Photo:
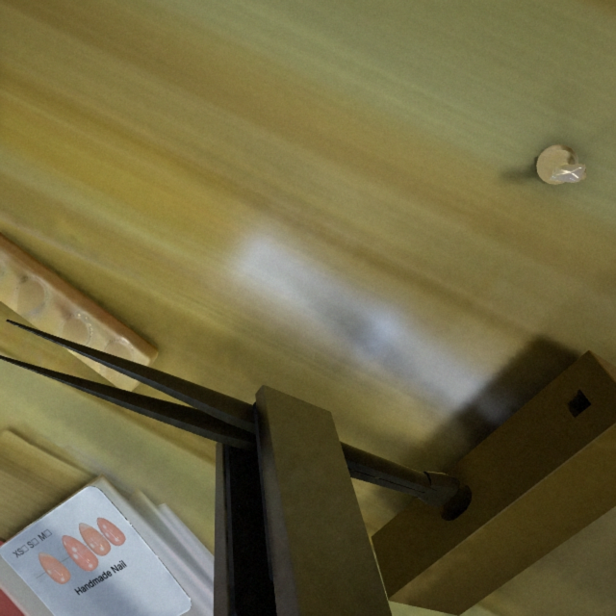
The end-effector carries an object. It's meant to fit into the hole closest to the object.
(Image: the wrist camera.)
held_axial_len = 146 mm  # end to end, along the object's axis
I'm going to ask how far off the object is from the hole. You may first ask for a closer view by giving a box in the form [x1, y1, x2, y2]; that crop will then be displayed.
[350, 440, 520, 610]
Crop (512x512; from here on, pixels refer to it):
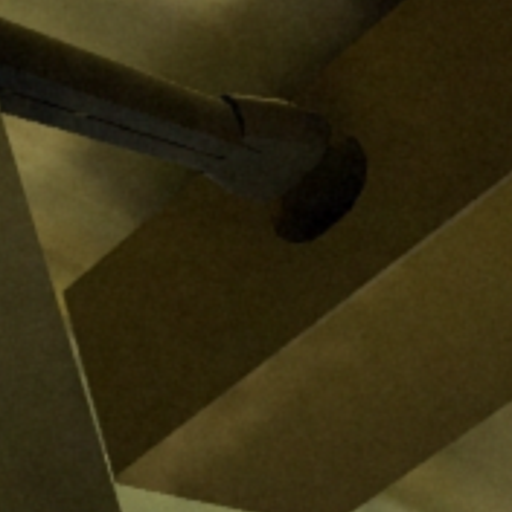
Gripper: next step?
Shift the object 2.2 mm toward the bottom of the picture and 2.5 mm nearer to the camera. Then push it straight in.
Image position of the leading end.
(298, 161)
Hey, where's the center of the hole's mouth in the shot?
(317, 189)
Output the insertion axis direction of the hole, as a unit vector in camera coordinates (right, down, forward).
[0.80, 0.39, 0.46]
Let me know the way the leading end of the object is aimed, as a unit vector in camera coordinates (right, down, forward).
[0.81, 0.39, 0.45]
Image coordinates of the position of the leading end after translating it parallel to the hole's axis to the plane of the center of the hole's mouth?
(306, 164)
